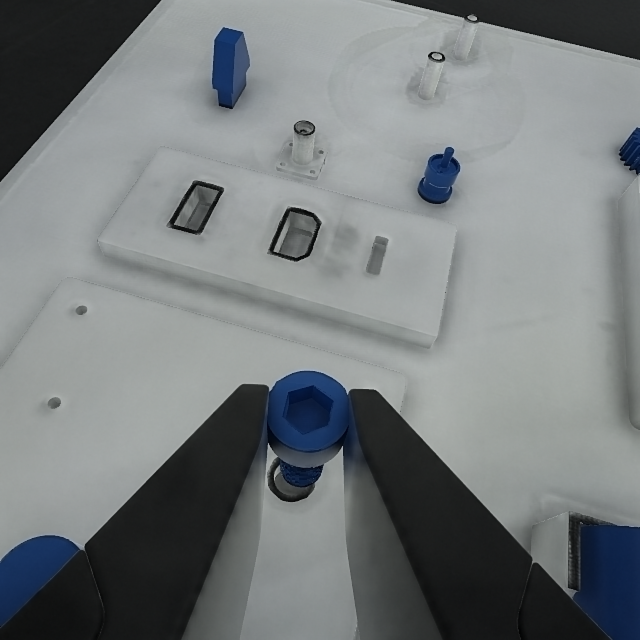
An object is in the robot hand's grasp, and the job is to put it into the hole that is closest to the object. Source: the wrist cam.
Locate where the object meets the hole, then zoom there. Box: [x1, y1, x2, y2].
[200, 370, 420, 590]
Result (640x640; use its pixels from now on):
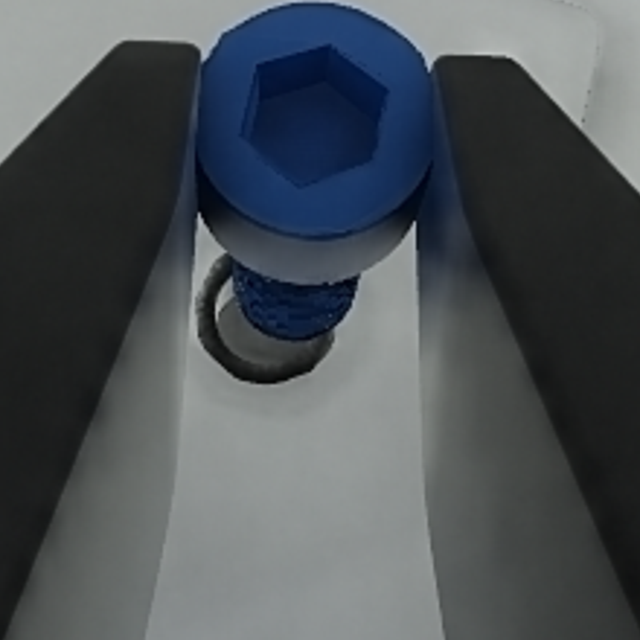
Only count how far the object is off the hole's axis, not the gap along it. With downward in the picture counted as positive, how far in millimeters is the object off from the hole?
+8 mm
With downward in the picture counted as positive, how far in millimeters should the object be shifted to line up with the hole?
-8 mm
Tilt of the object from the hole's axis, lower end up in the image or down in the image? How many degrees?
Down, 1.3°
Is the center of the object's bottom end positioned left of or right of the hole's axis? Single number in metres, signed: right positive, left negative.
0.000
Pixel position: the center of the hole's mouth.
[266, 312]
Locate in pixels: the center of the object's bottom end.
[295, 280]
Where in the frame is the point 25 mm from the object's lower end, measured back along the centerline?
[312, 133]
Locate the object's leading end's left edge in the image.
[232, 279]
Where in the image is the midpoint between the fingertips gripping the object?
[294, 130]
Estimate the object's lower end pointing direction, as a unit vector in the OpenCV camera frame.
[-0.07, 0.54, 0.84]
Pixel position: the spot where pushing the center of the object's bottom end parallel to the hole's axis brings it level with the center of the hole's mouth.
[268, 405]
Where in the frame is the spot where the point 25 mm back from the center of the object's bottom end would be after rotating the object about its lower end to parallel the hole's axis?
[323, 145]
